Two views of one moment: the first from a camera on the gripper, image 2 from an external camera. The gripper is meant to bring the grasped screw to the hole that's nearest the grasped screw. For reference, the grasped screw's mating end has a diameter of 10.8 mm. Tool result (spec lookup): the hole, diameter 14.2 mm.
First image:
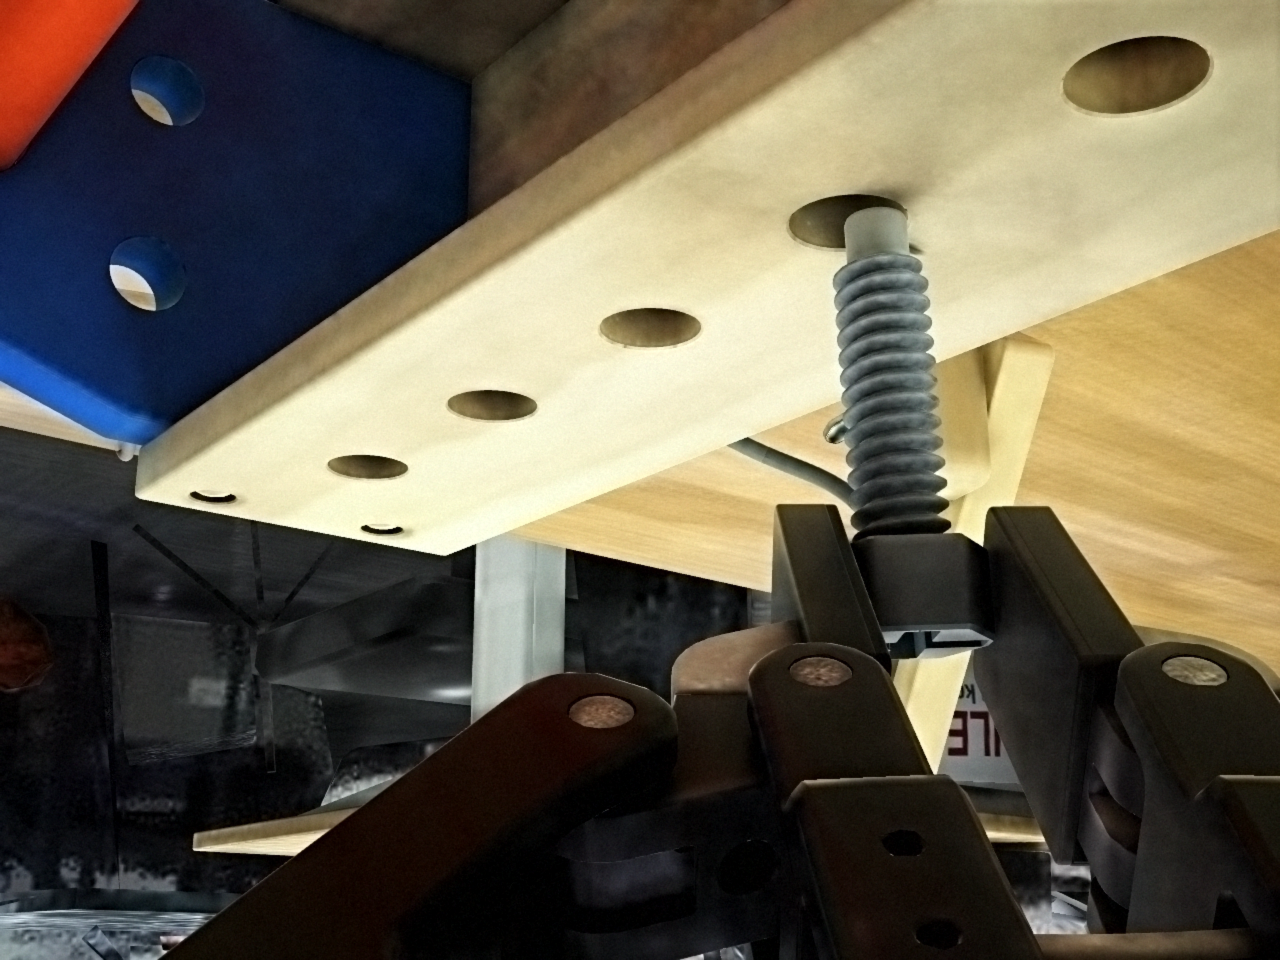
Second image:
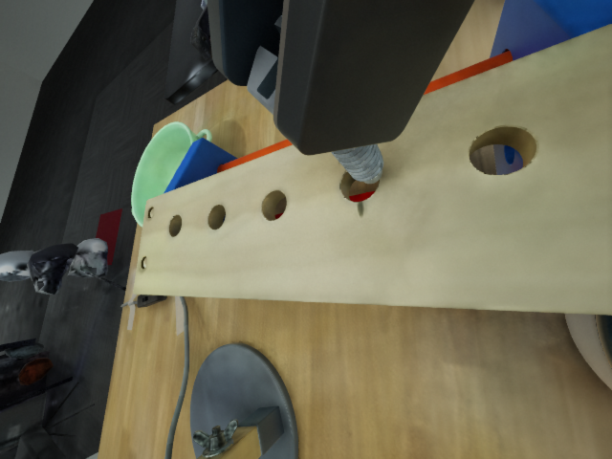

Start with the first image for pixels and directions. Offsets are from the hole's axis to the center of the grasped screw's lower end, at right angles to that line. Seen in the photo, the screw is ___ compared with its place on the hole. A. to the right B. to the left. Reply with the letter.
A

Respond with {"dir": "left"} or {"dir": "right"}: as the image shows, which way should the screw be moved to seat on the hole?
{"dir": "left"}

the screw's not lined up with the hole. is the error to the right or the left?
to the right

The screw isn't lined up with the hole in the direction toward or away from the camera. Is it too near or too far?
Too near

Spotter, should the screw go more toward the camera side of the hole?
No
